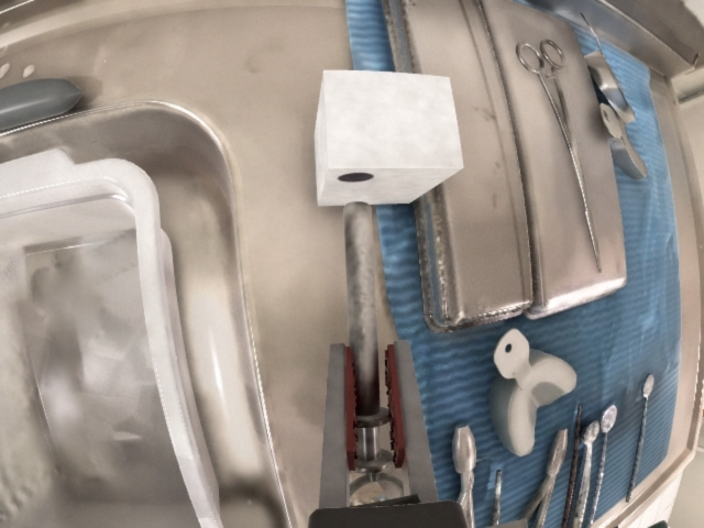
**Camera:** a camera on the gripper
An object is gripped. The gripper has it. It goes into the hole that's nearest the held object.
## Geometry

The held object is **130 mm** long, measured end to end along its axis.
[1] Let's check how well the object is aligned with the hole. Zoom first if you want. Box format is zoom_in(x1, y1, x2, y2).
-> zoom_in(270, 140, 420, 290)
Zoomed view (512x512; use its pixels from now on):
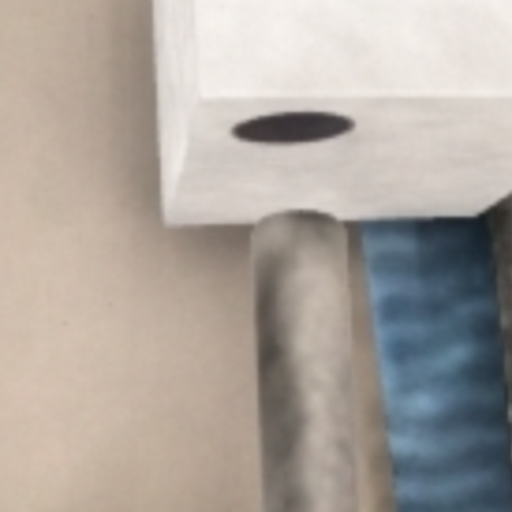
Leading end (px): [297, 217]
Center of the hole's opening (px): [292, 128]
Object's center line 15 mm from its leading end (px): [305, 356]
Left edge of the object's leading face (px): [250, 220]
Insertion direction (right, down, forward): [-0.07, -1.00, 0.03]
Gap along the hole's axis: 7.6 mm
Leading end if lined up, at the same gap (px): [298, 202]
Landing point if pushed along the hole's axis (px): [292, 148]

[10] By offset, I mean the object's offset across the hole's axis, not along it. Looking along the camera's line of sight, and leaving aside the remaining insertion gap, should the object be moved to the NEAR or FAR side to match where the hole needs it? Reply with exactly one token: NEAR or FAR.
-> NEAR

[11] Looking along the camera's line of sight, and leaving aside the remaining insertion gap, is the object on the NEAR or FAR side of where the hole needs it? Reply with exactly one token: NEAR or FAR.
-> FAR

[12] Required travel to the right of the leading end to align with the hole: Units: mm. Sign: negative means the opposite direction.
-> 0.2

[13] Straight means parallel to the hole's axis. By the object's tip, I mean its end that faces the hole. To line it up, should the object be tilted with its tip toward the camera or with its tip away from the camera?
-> Tilt it 5° with its tip toward the camera.

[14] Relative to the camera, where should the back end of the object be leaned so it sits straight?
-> Away from the camera
